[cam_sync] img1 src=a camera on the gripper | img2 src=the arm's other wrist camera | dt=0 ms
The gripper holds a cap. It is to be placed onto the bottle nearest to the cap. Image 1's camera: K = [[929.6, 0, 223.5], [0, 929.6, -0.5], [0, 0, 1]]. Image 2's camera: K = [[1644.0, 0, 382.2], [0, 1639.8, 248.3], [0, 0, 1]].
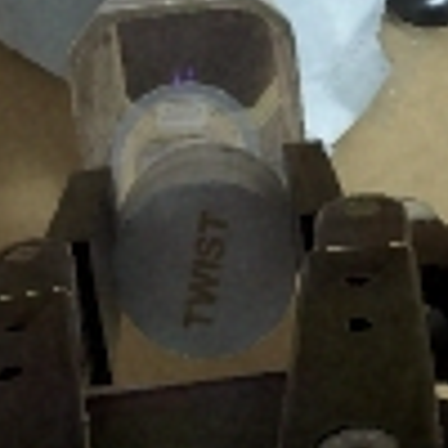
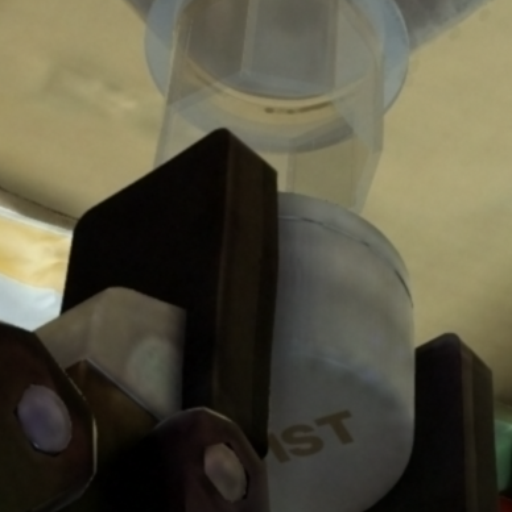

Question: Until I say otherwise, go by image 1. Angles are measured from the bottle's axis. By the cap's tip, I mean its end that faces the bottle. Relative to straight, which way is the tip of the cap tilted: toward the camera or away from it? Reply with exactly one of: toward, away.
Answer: away
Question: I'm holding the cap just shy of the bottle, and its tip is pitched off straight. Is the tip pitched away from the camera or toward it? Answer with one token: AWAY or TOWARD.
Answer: AWAY
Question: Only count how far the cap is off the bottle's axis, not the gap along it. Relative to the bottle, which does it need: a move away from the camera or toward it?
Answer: toward
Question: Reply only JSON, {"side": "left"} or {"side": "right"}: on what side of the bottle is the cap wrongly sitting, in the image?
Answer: {"side": "right"}
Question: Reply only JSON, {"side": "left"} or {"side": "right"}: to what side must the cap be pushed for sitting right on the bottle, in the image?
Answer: {"side": "left"}
